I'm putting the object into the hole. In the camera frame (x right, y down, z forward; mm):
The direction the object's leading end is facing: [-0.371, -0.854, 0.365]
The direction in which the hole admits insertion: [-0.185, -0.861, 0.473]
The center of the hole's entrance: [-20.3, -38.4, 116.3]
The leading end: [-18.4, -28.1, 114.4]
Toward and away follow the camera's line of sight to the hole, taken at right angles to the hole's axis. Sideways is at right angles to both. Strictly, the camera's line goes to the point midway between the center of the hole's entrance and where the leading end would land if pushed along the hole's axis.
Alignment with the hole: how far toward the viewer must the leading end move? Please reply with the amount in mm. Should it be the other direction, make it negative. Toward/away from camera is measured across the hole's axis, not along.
3.3
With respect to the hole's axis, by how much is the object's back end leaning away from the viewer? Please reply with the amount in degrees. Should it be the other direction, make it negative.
5
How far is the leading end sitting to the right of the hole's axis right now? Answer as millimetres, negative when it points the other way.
0.1
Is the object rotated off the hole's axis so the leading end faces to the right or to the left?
Left
